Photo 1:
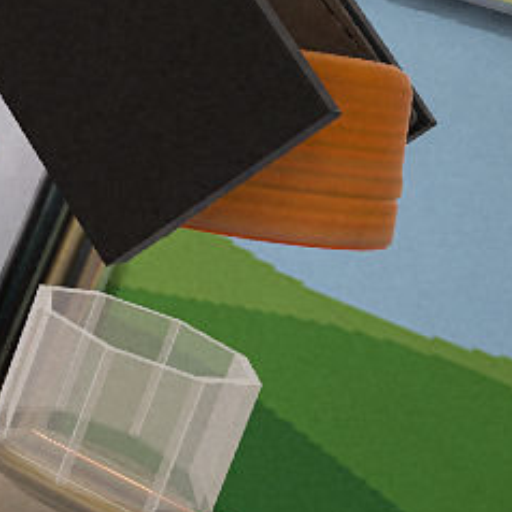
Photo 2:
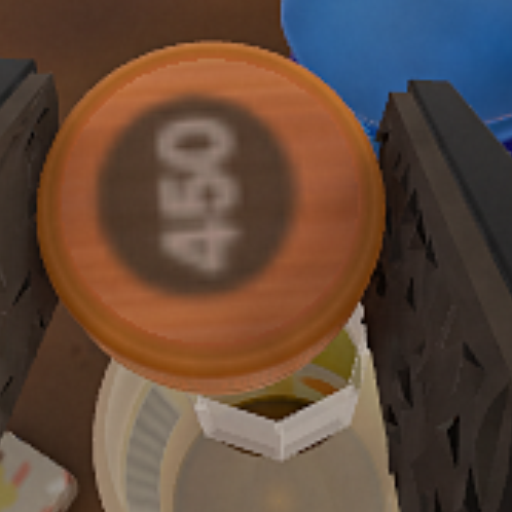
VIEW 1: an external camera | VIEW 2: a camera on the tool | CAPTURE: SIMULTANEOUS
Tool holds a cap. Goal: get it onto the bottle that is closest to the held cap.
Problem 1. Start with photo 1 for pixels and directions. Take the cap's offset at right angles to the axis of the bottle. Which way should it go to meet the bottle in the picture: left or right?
Left
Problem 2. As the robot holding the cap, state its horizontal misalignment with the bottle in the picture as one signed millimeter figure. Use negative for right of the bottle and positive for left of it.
-5.3 mm
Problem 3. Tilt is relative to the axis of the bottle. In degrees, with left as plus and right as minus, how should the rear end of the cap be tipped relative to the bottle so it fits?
-12°
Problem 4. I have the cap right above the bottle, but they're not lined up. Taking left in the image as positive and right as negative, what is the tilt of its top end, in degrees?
12°
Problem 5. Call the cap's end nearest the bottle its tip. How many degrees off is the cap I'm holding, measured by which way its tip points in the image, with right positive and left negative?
12°
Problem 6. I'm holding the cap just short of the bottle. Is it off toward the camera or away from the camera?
It's off away from the camera.
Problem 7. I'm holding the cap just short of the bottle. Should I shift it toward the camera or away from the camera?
I should shift it toward the camera.
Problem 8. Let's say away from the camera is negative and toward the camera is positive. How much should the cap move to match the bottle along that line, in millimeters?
+4.2 mm
